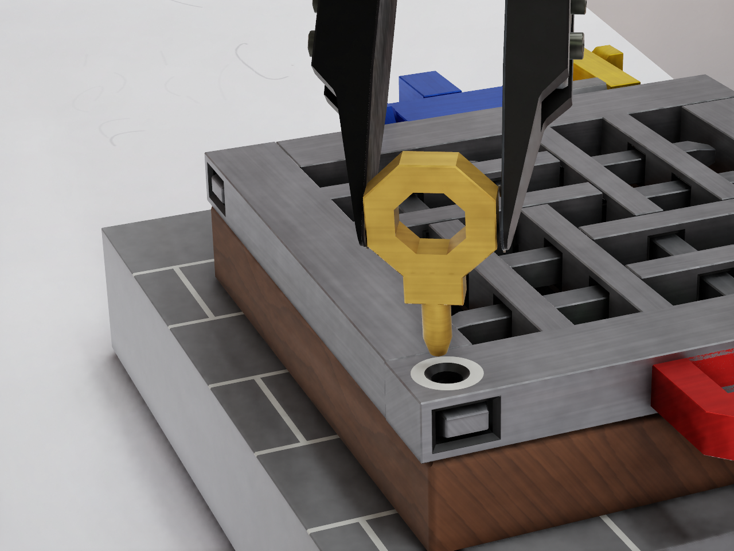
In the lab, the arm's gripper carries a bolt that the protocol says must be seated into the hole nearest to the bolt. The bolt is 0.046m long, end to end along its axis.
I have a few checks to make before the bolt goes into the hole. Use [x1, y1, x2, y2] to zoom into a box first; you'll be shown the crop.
[280, 230, 530, 480]
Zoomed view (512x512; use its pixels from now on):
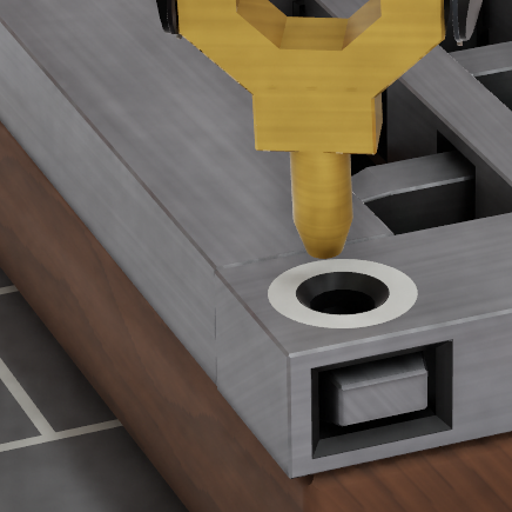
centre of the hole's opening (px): [342, 293]
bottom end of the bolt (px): [324, 250]
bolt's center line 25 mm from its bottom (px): [314, 38]
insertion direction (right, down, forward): [0.02, 0.91, 0.42]
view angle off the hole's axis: 62°
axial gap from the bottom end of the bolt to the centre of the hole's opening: 0.33 cm
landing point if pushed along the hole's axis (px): [324, 279]
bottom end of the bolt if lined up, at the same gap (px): [342, 263]
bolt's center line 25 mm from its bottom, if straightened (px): [322, 22]
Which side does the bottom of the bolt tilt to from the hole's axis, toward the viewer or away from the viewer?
away
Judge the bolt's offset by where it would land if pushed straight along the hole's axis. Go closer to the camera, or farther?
Closer.
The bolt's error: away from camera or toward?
Away from the camera.
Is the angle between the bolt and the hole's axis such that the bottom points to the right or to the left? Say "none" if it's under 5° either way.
none
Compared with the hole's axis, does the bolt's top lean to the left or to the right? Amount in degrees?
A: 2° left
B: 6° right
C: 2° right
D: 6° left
A
